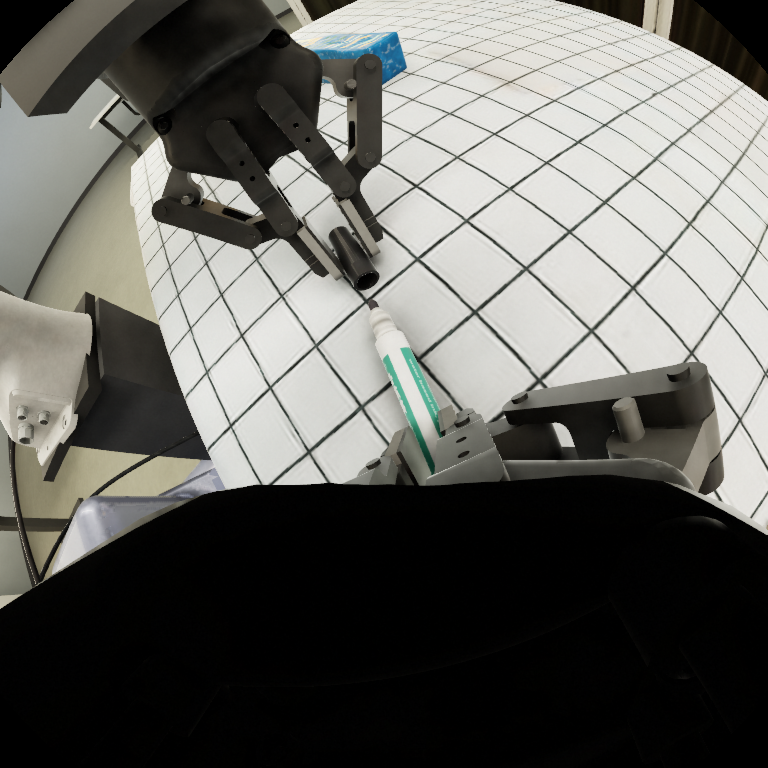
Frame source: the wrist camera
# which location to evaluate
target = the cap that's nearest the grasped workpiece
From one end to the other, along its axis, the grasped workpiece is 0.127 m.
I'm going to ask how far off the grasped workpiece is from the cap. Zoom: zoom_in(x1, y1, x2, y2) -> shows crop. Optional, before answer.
zoom_in(300, 230, 410, 340)
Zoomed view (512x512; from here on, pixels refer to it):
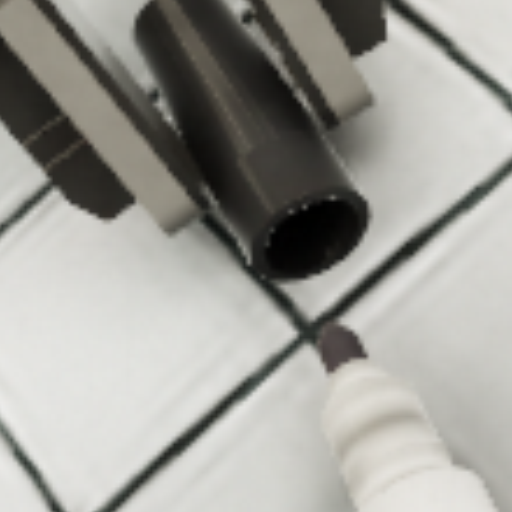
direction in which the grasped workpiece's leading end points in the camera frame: [-0.37, -0.86, 0.35]
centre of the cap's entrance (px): (312, 237)
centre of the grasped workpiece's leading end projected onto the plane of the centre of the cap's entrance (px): (279, 241)
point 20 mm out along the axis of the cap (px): (385, 359)

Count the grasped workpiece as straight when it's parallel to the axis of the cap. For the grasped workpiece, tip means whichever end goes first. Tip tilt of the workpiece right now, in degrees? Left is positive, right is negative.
-4°
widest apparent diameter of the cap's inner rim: 102 px
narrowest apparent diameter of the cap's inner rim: 60 px
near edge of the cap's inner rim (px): (296, 210)

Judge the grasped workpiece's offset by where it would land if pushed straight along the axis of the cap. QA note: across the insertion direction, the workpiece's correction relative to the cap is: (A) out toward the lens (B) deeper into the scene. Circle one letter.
B

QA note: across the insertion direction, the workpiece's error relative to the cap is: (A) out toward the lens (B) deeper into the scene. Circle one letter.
A
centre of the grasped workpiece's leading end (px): (328, 323)
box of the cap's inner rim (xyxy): [264, 200, 358, 273]
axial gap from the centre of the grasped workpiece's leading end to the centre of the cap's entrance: 14 mm
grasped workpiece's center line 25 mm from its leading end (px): (411, 500)
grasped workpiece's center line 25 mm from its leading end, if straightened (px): (427, 494)
